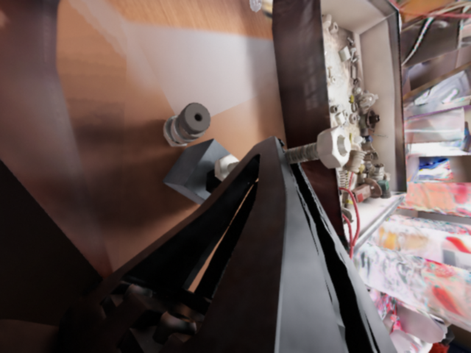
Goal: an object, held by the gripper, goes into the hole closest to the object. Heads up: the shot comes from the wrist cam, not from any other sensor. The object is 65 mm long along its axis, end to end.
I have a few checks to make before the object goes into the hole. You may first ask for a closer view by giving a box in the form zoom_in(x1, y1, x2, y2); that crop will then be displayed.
zoom_in(170, 100, 330, 260)
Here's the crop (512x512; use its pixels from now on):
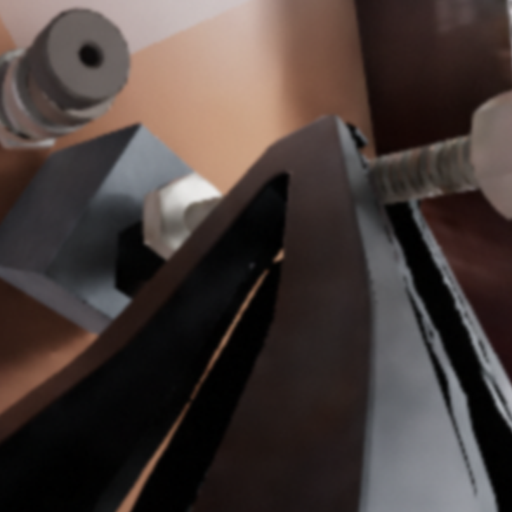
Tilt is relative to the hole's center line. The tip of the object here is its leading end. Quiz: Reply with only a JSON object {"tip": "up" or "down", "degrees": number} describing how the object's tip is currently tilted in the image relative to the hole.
{"tip": "down", "degrees": 6}
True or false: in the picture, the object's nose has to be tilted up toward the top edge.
True
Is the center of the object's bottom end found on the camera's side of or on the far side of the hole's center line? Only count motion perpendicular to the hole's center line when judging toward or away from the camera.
camera's side
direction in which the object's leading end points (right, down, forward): [-0.60, 0.08, 0.80]
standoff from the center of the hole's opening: 8.4 mm
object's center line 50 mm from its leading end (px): (419, 173)
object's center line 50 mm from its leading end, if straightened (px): (410, 217)
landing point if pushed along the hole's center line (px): (155, 223)
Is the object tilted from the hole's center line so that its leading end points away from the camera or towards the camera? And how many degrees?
towards, 2°
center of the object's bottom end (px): (177, 222)
